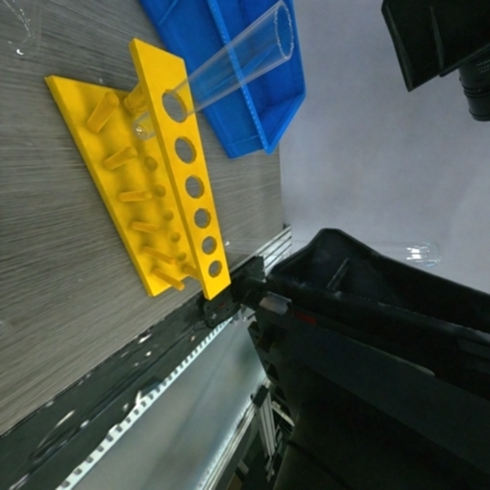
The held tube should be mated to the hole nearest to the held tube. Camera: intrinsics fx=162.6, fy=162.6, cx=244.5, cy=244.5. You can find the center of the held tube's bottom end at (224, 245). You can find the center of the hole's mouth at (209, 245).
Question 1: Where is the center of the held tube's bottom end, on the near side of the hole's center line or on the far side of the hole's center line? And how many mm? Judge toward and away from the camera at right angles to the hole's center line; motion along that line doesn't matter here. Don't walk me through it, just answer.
2.0 mm to the near side
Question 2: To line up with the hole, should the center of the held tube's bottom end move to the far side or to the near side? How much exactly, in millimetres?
2.0 mm to the far side
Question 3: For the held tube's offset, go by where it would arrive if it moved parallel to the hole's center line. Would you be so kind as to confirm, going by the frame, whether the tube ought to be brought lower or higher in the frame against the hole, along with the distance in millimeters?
Lower, 3.8 mm
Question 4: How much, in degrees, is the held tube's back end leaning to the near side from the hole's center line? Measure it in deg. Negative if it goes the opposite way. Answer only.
-8
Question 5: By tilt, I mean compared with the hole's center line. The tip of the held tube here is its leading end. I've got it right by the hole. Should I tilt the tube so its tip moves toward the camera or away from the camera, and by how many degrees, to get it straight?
Tip away from the camera, 8°
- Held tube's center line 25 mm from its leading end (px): (245, 246)
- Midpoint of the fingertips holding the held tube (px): (343, 246)
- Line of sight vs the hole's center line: 40°
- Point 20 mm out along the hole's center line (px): (221, 248)
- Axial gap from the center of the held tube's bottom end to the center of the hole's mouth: 24.4 mm
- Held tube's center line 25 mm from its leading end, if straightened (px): (242, 249)
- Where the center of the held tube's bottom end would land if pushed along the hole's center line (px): (209, 241)
